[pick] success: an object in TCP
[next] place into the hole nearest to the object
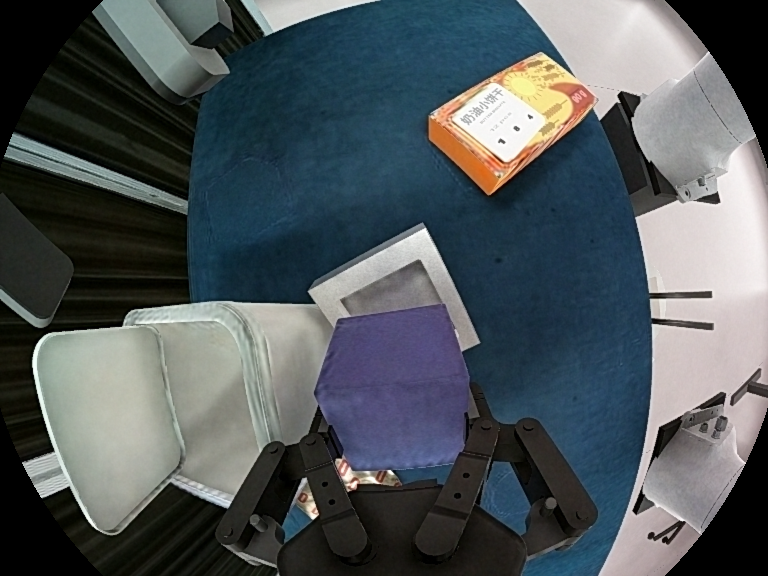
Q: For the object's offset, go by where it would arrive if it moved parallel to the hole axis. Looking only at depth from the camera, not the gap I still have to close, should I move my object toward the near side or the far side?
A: Toward the near side.
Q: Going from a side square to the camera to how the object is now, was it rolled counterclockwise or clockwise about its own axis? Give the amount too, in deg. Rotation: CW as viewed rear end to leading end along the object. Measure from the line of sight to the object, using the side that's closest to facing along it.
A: Counterclockwise, 6.9°
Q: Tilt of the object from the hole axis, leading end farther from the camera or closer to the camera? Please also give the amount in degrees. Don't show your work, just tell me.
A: Closer, 0.7°
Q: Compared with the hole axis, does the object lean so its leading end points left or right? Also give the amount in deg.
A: Right, 0.5°
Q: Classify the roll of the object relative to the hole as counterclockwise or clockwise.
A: Clockwise
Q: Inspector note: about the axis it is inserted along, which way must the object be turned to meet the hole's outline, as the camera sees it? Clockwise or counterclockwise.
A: counterclockwise
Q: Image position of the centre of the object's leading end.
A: [399, 354]
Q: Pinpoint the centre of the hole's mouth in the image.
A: [399, 320]
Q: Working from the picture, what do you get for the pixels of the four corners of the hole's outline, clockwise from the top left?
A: [333, 302], [419, 258], [459, 336], [382, 370]
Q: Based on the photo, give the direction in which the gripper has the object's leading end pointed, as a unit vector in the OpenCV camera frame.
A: [0.03, -0.40, 0.92]
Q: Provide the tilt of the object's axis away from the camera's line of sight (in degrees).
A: 37.6°
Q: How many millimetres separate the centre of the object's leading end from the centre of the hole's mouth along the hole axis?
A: 27.5 mm
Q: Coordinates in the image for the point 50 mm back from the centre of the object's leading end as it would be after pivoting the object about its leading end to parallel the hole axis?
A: [401, 407]
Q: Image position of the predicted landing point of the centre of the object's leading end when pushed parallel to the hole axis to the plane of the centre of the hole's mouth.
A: [398, 333]
